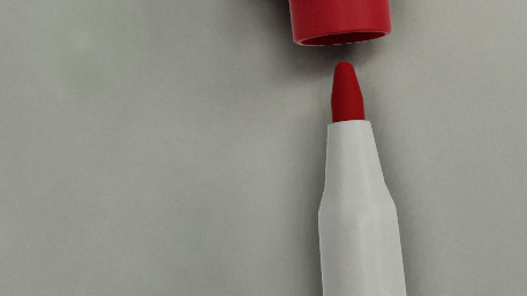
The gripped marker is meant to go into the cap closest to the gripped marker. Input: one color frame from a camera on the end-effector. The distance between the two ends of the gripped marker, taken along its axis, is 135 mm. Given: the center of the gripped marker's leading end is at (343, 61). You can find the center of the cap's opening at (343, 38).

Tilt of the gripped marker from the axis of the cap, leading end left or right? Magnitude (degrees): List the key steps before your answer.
Leading end at (343, 61)
20 mm back along its center line: (361, 255)
If it were straight, that would be at (363, 254)
The difference has a component of 1.9 px left
At about 9.9 px/mm, that's 1.9 / 9.9 = 0.2 mm
Its back end leans asin(0.2 / 20) = 1° that way, so its leading end points right
Answer: right, 1 degree
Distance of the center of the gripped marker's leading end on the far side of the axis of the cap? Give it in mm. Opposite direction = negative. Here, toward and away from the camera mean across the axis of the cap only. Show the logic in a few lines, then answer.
Leading end at (343, 61), cap at (343, 38)
Gap along the axis ≈ 3.0 mm
Pushed straight in, it lands at (340, 32)
Its miss has a component of 6.4 px towards the camera
Scale that way ≈ 1.14 px/mm
Offset = 6.4 / 1.14 = 5.6 mm
Answer: -5.6
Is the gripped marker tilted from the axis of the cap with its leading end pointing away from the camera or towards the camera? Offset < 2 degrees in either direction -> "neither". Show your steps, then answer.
Leading end at (343, 61)
20 mm back along its center line: (361, 255)
If it were straight, that would be at (363, 254)
The difference has a component of 2.2 px towards the camera
At about 0.91 px/mm, that's 2.2 / 0.91 = 2.4 mm
Its back end leans asin(2.4 / 20) = 7° that way, so its leading end points away from the camera
Answer: away
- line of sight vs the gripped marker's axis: 78 degrees
